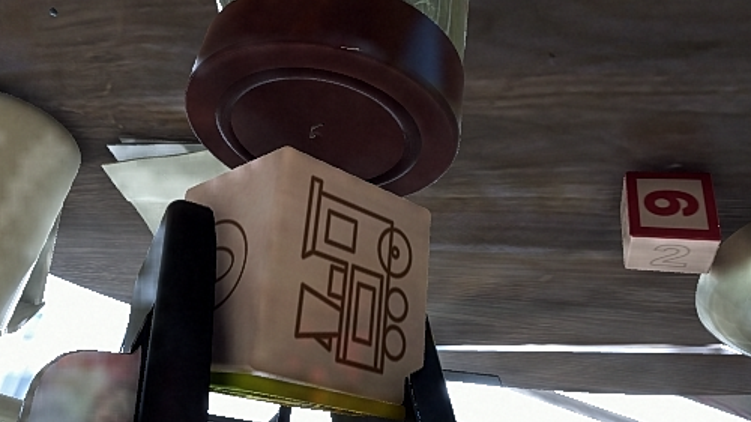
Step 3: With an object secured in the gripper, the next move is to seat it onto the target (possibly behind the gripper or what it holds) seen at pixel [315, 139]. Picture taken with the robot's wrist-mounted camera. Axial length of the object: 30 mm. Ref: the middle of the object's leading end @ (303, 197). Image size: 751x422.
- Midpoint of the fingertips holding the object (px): (269, 269)
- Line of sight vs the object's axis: 70.4 degrees
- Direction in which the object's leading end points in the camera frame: [0.16, -0.89, 0.42]
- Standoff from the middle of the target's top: 10 mm
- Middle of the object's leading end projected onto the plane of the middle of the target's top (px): (314, 148)
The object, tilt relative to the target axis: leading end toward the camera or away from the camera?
Toward
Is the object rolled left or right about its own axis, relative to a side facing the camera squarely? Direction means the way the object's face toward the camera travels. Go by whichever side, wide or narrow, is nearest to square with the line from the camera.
Right
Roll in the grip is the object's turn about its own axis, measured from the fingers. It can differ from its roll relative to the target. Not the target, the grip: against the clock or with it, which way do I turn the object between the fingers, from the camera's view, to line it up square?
against
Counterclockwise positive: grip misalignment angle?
-12.8°
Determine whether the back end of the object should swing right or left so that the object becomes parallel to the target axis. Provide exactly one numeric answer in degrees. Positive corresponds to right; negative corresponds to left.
-4.2
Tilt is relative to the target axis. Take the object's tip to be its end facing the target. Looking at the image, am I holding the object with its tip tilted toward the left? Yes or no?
Yes
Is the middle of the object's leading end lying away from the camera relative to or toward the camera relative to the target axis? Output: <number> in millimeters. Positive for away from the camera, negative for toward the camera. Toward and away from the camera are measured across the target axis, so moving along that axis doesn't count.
3
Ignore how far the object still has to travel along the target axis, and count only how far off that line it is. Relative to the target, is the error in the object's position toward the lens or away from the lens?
Away from the lens
